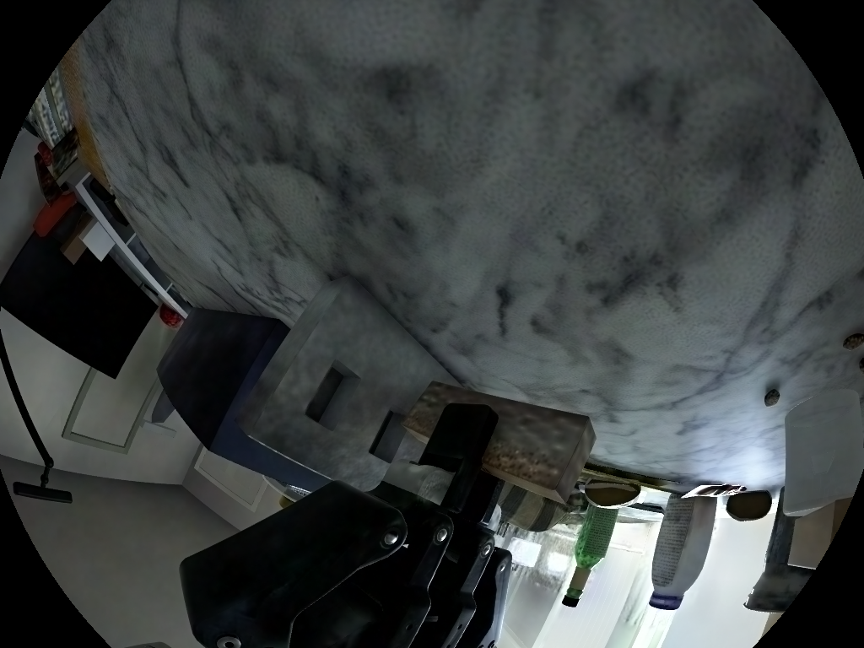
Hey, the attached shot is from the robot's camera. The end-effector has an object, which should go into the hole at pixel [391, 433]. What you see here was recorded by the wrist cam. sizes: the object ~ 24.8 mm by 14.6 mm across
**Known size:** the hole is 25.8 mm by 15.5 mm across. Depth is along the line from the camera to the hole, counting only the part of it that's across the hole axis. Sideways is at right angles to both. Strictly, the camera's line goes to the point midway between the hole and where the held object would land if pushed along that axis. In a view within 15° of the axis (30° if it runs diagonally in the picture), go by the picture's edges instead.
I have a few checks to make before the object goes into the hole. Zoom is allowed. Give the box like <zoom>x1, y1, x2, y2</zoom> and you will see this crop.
<zoom>240, 220, 620, 600</zoom>
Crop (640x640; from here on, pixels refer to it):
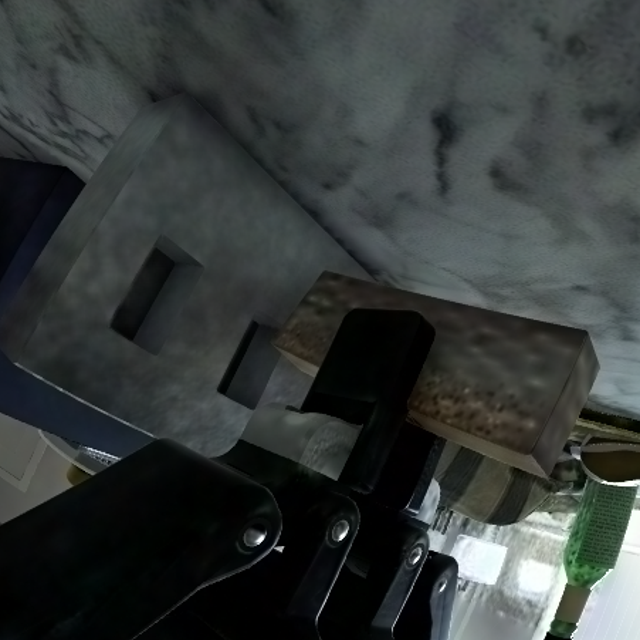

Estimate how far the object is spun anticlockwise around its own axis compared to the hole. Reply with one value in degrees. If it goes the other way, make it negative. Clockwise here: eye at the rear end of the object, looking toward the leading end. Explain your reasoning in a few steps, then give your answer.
Across its leading end, its midline runs from [284, 356] to [337, 284]
Matched to the hole, that would run from [288, 359] to [334, 281]
So it's rolled about 7° clockwise
Final answer: -7

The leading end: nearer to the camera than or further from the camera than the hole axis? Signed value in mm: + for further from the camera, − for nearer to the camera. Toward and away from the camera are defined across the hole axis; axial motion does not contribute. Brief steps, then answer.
Leading end at [311, 320], hole at [255, 360]
Gap along the axis ≈ 11.6 mm
Pushed straight in, it lands at [282, 314]
Its miss has a component of 15.0 px further from the camera
Scale that way ≈ 2.65 px/mm
Offset = 15.0 / 2.65 = 5.7 mm
Final answer: 5.7

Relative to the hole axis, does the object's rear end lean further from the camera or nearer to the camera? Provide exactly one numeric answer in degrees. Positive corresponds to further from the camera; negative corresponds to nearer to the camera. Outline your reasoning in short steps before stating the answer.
If it were straight, the object would be seen about 46° from end-on
It's seen about 41° from end-on
Its rear end leans 46 - 41 = 5° nearer to the camera, so its leading end points further from the camera
Final answer: -5

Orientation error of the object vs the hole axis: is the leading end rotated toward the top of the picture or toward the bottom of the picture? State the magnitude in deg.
7° up

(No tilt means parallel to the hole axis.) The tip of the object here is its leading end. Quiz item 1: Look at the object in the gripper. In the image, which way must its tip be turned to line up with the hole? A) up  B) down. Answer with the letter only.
B

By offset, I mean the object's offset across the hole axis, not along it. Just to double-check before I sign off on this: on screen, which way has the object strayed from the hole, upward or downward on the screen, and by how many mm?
Upward, 14.5 mm

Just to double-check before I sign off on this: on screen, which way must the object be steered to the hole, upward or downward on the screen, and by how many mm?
Downward, 14.5 mm
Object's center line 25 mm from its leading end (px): [376, 344]
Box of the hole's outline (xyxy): [215, 306, 291, 411]
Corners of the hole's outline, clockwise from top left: [257, 306], [291, 331], [254, 411], [215, 390]
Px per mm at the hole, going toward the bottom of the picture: 3.6
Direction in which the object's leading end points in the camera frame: [-0.62, -0.03, 0.78]
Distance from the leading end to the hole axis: 15.6 mm
